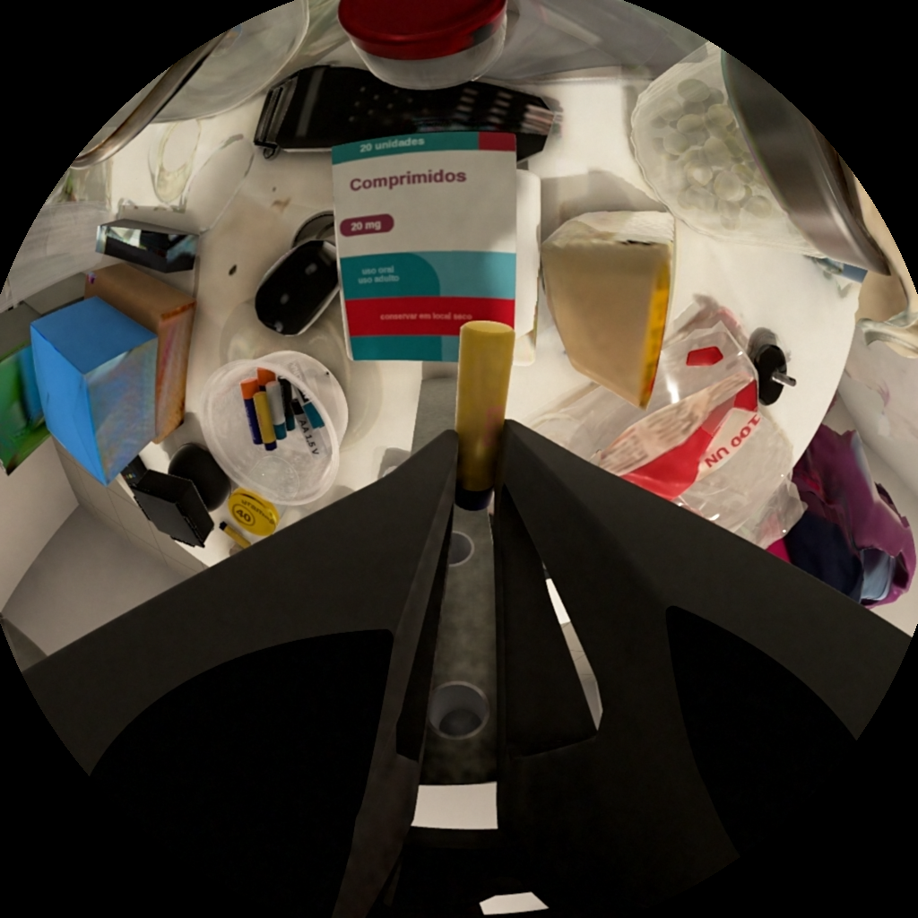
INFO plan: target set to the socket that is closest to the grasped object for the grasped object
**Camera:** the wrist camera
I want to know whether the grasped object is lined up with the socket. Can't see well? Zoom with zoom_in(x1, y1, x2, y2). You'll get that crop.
zoom_in(340, 350, 600, 610)
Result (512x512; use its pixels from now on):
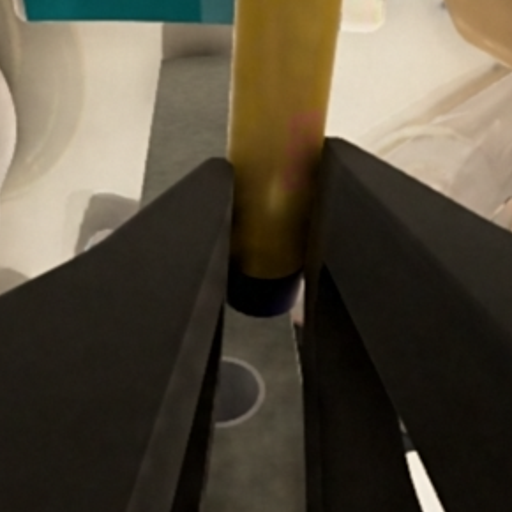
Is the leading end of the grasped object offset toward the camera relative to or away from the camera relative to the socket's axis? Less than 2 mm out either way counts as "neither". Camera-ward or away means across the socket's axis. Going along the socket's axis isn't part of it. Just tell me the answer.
neither
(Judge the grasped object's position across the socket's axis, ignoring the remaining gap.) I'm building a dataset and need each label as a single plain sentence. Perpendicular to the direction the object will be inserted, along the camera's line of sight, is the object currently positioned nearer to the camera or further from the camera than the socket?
It is positioned nearer to the camera.
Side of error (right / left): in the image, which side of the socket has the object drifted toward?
Right
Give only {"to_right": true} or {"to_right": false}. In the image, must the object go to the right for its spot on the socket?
{"to_right": false}
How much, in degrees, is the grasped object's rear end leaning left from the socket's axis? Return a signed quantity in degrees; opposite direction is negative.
-5.2
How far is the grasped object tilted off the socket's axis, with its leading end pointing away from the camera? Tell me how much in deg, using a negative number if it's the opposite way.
2.5
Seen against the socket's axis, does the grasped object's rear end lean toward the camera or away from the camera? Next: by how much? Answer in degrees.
toward, 2.5°
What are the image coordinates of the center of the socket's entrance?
(217, 390)
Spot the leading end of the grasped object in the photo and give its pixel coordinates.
(259, 300)
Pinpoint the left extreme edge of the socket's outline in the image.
(176, 392)
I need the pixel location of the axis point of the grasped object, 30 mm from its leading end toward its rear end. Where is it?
(282, 74)
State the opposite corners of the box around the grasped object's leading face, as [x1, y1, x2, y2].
[223, 276, 295, 326]
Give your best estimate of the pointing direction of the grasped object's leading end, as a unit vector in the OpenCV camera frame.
[-0.05, 0.80, 0.60]
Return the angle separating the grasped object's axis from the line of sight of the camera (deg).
46.2°
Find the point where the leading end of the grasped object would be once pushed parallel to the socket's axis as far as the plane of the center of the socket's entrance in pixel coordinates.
(261, 395)
